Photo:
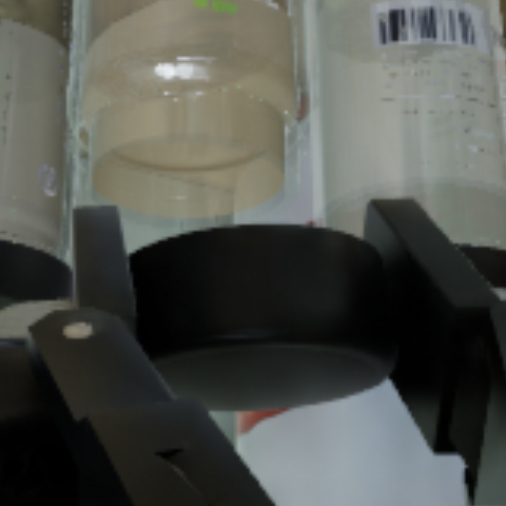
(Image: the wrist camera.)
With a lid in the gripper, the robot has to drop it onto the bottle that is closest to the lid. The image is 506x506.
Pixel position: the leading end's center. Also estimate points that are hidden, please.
(243, 274)
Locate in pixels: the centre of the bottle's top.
(186, 189)
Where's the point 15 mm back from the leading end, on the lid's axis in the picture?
(251, 370)
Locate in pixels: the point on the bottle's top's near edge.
(183, 137)
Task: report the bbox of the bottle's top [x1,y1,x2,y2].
[75, 137, 300, 233]
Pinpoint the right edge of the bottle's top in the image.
(301, 189)
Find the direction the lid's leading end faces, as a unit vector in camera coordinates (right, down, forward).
[0.00, -0.92, 0.40]
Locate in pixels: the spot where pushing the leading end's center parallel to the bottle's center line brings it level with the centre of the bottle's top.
(242, 165)
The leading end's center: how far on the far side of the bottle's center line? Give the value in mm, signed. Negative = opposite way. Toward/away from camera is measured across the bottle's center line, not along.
-9
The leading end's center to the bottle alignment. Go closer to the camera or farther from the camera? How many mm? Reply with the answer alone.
Farther, 9 mm
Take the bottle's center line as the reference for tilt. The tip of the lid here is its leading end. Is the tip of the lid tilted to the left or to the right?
The tip is tilted to the left.
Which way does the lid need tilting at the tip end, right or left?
Right
